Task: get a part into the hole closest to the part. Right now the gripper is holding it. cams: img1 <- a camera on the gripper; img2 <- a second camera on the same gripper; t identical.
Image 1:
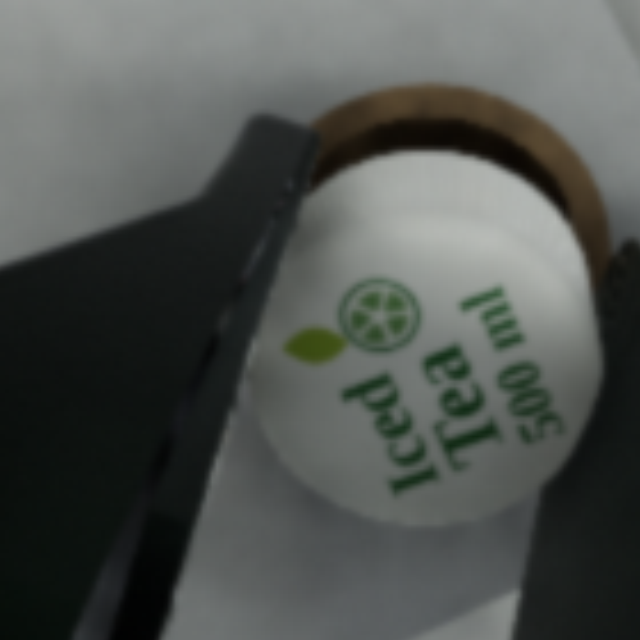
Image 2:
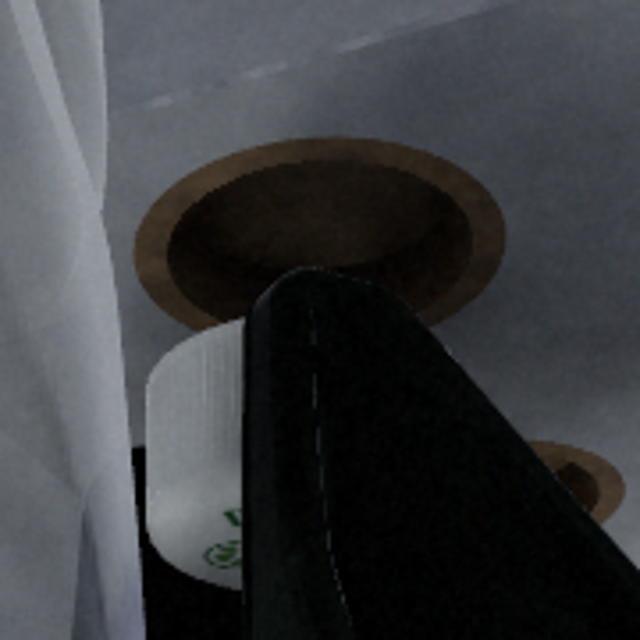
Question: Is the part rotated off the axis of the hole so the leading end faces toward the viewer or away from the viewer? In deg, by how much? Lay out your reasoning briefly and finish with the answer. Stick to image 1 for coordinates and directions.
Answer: Leading end at [426, 305]
10 mm back along its center line: [425, 353]
If it were straight, that would be at [428, 354]
The difference has a component of 0.9 px toward the viewer
At about 10.24 px/mm, that's 0.9 / 10.24 = 0.1 mm
Its back end leans asin(0.1 / 10) = 1° that way, so its leading end points away from the viewer
=> 1° away
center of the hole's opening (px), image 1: [428, 261]
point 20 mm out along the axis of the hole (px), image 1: [432, 347]
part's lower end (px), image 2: [305, 391]
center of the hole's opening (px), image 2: [320, 256]
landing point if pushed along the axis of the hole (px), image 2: [297, 258]
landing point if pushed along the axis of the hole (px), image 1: [422, 241]
